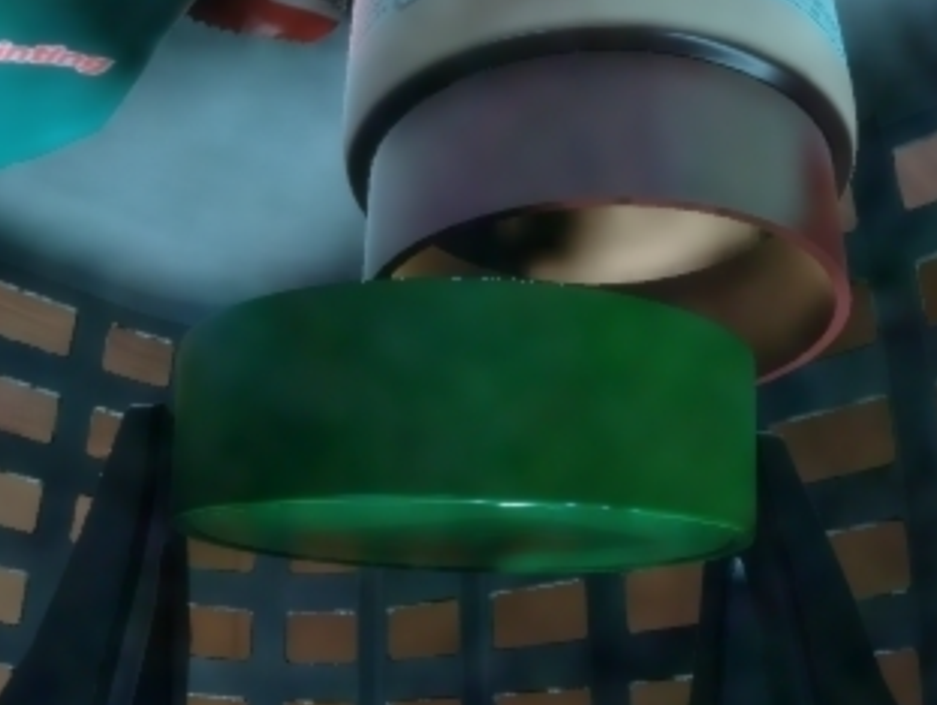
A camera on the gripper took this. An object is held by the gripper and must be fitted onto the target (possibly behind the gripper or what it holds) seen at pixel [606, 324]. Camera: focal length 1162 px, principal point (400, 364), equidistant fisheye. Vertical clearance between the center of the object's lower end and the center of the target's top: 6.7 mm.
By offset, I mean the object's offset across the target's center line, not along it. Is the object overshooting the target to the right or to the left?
left
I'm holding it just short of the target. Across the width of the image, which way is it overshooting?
To the left.
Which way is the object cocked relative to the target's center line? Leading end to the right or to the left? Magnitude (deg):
1° right
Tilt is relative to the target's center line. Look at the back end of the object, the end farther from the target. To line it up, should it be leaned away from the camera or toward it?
Toward it
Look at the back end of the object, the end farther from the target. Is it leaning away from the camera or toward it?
Away
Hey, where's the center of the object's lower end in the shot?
(466, 373)
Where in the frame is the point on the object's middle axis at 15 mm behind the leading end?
(462, 499)
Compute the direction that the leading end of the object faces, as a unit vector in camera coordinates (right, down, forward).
[0.04, -0.96, 0.27]
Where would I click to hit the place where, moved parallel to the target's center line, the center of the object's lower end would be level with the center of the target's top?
(468, 321)
